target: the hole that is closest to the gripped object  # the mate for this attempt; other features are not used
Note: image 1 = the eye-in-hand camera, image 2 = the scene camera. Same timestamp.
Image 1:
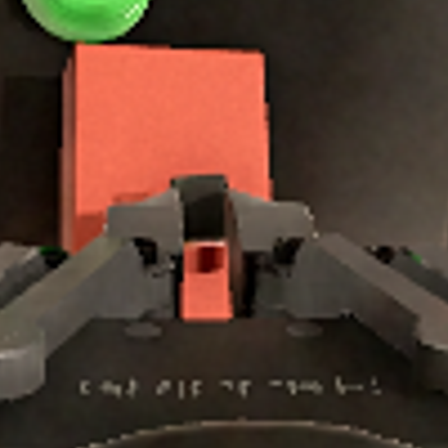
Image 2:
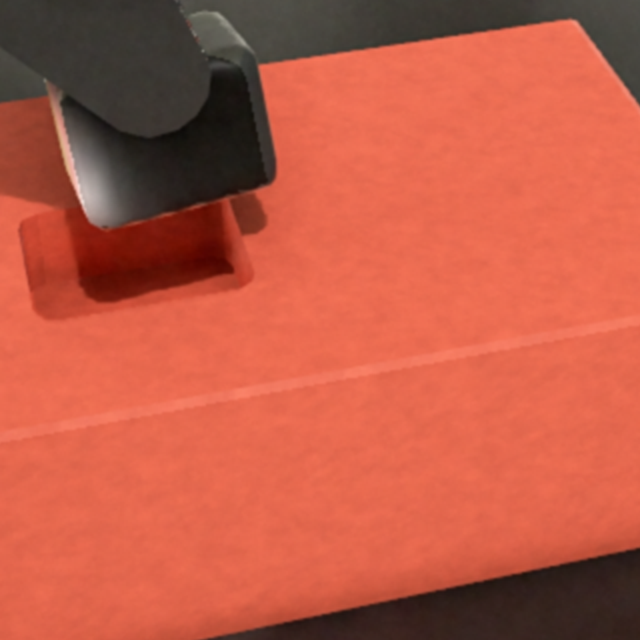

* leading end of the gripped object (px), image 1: (198, 215)
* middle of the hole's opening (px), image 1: (190, 236)
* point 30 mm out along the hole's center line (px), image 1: (225, 201)
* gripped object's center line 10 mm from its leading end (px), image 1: (200, 207)
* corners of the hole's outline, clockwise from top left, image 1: (157, 199), (221, 200), (223, 272), (158, 272)
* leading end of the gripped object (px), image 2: (174, 187)
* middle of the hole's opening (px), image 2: (134, 250)
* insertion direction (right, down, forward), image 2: [0.02, 0.85, 0.53]
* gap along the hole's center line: 5.3 mm
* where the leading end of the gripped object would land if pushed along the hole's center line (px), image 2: (180, 247)
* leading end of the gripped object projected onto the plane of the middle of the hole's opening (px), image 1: (192, 220)

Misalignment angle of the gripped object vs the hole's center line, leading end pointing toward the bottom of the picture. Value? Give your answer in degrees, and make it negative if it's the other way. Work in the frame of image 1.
-5

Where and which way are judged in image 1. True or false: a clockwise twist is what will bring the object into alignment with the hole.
True

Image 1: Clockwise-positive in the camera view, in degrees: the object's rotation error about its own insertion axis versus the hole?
-3°

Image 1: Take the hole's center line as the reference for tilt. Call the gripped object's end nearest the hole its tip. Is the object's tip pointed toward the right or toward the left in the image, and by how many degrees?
Toward the right, 11°

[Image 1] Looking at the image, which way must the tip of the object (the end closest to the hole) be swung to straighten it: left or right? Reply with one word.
left

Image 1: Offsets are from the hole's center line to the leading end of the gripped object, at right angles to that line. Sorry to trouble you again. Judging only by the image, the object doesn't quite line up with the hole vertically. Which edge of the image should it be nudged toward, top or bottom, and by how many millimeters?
Bottom, 3.4 mm

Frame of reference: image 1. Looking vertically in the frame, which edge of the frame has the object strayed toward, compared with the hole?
The top edge

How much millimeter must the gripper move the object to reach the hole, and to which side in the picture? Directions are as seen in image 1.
0.6 mm to the left

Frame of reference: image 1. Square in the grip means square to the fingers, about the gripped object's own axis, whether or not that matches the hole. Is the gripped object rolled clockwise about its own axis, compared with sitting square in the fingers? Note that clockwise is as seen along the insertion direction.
no
